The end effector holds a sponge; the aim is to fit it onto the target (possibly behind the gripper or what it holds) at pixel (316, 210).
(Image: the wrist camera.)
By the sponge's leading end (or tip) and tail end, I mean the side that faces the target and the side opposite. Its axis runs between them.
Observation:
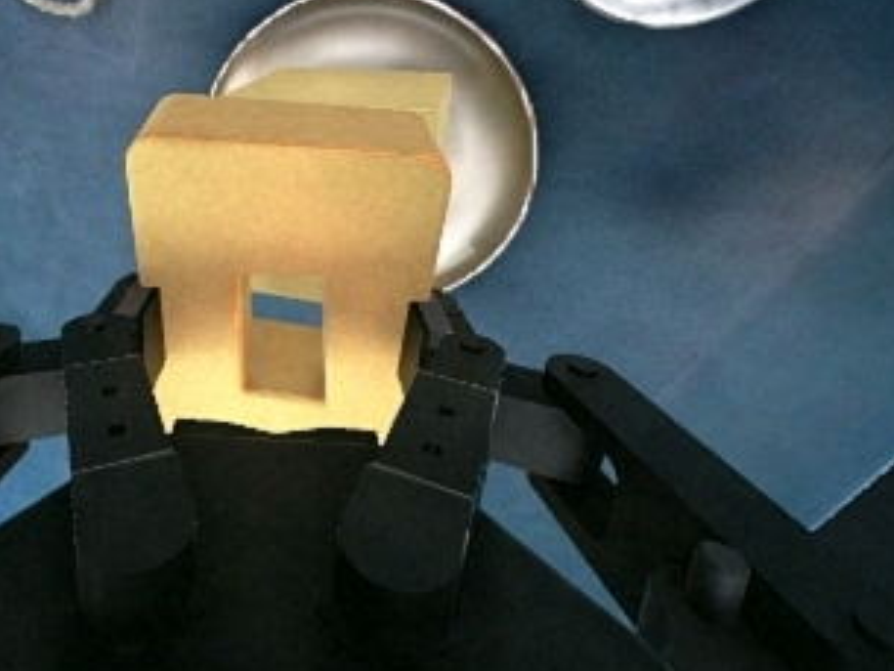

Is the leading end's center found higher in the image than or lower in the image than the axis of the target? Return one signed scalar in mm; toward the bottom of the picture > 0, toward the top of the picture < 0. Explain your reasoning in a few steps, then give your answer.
Leading end at x=284, y=268, target at x=316, y=210
Gap along the axis ≈ 26.7 mm
Pushed straight on, it lands at x=310, y=231
Its miss has a component of 21.5 px toward the bottom of the picture
Scale that way ≈ 2.8 px/mm
Offset = 21.5 / 2.8 = 7.7 mm
=> 7.7
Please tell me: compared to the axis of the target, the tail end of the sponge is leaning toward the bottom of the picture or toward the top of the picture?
Down
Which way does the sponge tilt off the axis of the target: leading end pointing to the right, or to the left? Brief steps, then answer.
Leading end at x=284, y=268
30 mm back along its center line: x=280, y=342
If it were straight, that would be at x=244, y=326
The difference has a component of 33.9 px to the right
At about 3.94 px/mm, that's 33.9 / 3.94 = 8.6 mm
Its tail end leans asin(8.6 / 30) = 17° that way, so its leading end points to the left
=> Left
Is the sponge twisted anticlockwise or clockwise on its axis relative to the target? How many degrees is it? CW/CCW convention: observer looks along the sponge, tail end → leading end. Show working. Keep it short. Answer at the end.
Across its leading end, its midline runs from x=168, y=262 to x=402, y=275
Matched to the target, that would run from x=169, y=269 to x=402, y=268
So it's rolled about 4° clockwise
=> 4° clockwise
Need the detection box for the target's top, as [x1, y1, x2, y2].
[211, 97, 438, 322]
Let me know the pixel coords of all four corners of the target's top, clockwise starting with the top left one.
x=211, y=97, x=438, y=110, x=420, y=322, x=222, y=288
